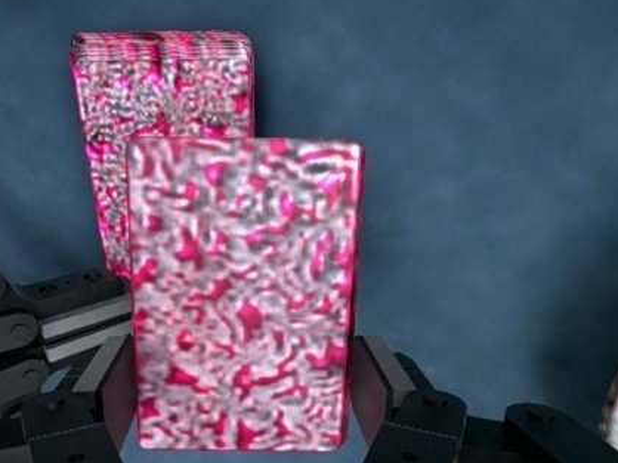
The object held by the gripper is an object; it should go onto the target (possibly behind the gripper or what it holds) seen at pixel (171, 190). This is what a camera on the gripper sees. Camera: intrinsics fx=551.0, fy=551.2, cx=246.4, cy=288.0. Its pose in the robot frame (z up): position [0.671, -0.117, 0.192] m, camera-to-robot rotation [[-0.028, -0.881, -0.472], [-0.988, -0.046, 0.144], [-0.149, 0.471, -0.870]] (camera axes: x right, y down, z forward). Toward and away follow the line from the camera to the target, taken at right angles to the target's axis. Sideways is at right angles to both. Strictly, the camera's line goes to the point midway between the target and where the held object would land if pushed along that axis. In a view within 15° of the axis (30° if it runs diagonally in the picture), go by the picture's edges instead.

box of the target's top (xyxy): [68, 51, 256, 304]

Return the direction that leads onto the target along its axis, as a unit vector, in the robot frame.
[0.00, 0.00, -1.00]
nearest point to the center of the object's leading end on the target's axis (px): (121, 249)

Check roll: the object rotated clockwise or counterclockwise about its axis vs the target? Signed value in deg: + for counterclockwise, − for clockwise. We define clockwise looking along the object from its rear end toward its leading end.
-1.1

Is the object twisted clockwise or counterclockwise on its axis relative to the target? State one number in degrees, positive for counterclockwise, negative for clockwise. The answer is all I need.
-1.1

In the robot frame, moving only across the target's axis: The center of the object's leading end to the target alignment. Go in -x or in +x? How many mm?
15.7 mm +x

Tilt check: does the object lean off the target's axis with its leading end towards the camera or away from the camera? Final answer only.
away
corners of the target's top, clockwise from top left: (68, 54), (251, 51), (256, 304), (109, 297)
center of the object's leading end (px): (248, 305)
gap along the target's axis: 50.6 mm
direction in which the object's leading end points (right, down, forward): [0.00, -0.28, 0.96]

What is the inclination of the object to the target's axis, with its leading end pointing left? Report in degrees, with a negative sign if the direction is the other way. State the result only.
1.8

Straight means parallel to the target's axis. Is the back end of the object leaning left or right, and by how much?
Right, 1.8°
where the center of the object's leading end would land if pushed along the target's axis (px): (268, 234)
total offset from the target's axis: 38.0 mm
